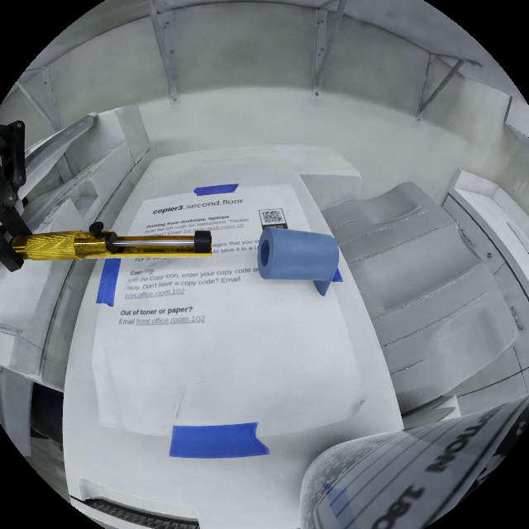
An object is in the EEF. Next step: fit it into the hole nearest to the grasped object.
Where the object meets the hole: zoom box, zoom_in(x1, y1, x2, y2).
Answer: zoom_in(110, 180, 290, 360)
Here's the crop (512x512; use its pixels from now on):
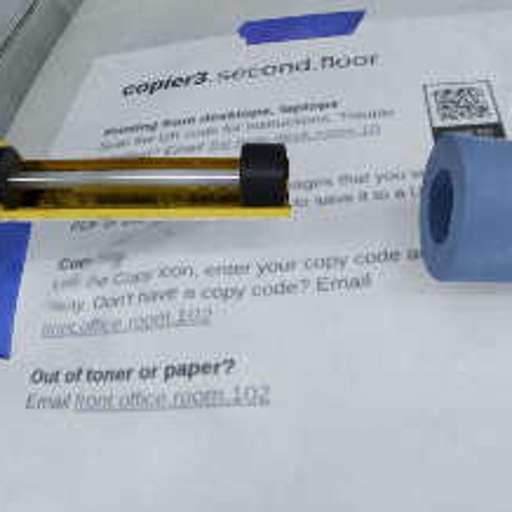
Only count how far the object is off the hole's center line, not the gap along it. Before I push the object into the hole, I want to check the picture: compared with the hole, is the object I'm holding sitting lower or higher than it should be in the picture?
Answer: higher
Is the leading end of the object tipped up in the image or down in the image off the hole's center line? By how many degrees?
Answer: Up, 3°
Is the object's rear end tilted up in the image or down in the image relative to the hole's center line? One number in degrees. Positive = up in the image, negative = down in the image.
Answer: -3
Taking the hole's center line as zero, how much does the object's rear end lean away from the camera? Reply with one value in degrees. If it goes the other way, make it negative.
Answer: +1
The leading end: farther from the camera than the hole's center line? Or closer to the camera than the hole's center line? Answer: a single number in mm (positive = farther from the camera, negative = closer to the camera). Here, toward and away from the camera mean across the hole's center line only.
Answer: +1
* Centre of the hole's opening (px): [439, 206]
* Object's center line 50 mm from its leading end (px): [79, 182]
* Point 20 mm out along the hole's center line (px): [358, 201]
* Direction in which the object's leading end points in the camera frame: [0.96, 0.00, 0.29]
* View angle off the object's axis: 87°
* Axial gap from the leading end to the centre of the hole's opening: 36 mm
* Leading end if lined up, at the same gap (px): [290, 197]
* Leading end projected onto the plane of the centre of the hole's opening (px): [439, 192]
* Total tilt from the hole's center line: 3°
